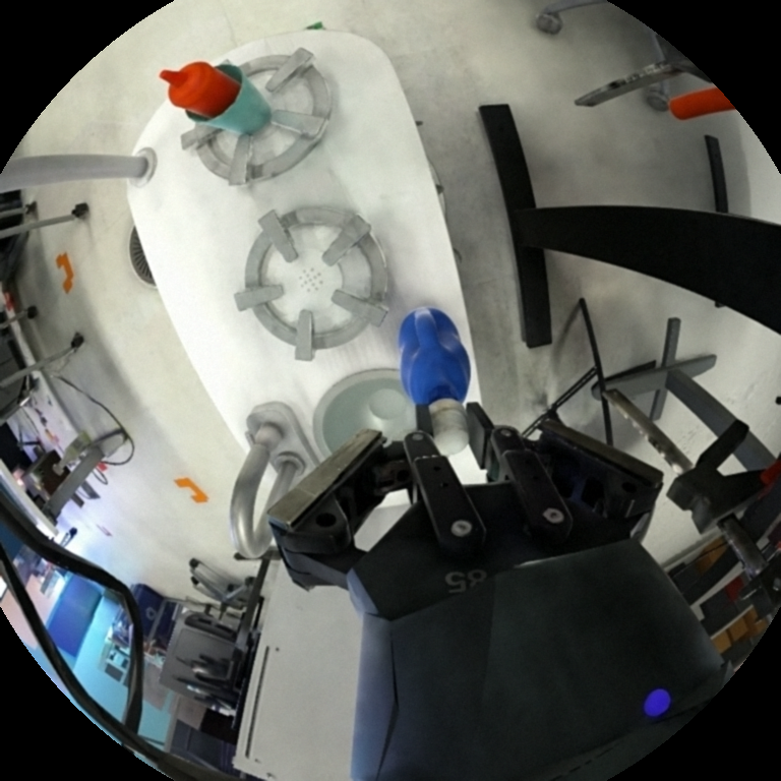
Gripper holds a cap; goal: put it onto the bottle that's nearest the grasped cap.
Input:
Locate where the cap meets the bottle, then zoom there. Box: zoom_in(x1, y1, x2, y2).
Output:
zoom_in(370, 330, 480, 440)
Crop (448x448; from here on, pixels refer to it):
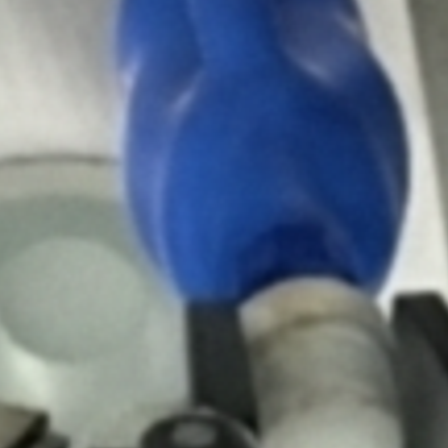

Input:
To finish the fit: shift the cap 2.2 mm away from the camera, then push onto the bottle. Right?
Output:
Yes. It's already straight, so go ahead.

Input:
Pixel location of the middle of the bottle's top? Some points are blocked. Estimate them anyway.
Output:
(297,304)

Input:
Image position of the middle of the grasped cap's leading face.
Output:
(306,349)

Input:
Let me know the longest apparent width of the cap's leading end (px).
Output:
174 px

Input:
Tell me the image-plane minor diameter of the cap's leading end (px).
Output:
141 px

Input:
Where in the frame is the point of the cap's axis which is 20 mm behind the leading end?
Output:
(326,438)

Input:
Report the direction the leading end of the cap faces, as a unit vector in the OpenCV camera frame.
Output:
[0.01, -0.50, 0.87]

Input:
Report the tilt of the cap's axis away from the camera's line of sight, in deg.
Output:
35.9°

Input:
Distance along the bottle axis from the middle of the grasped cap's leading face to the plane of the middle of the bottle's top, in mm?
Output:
15.0 mm

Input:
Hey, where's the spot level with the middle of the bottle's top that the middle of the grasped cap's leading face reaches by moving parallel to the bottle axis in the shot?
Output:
(293,293)

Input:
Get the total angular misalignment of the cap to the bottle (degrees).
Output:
0.6°
